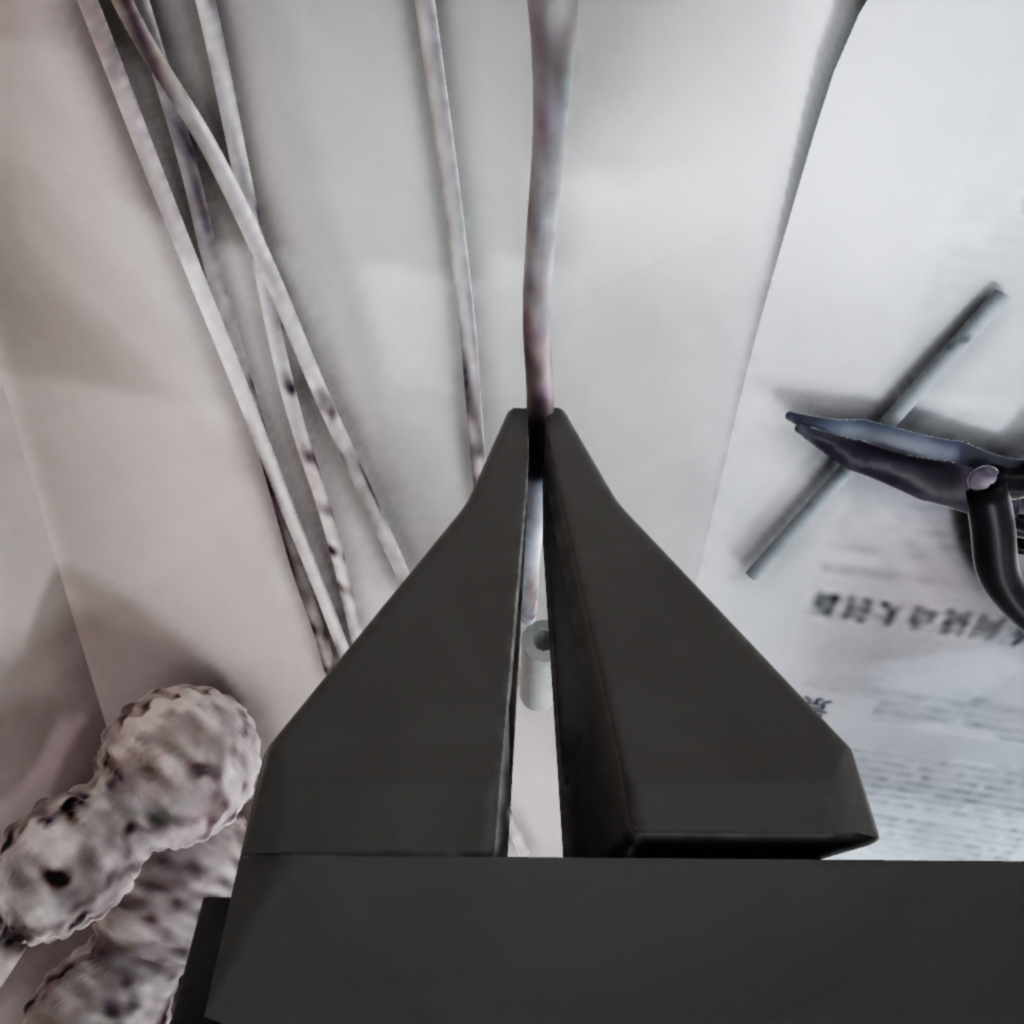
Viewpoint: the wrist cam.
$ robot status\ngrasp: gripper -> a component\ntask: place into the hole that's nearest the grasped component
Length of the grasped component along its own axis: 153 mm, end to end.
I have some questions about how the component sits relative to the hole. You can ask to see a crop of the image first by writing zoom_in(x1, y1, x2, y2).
zoom_in(460, 550, 580, 670)
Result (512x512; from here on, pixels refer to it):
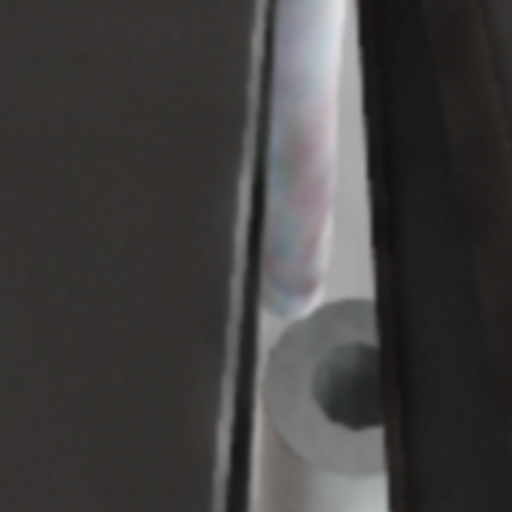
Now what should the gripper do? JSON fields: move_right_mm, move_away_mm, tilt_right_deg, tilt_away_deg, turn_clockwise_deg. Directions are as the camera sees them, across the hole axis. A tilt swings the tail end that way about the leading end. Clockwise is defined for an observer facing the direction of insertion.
{"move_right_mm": 5.3, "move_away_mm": -5.6, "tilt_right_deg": 1, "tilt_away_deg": 0, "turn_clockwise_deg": 0}
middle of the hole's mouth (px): [359, 385]
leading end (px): [288, 289]
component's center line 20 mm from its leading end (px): [291, 143]
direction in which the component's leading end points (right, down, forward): [0.01, 0.59, 0.81]
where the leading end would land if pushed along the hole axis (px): [287, 302]
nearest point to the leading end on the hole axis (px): [360, 373]
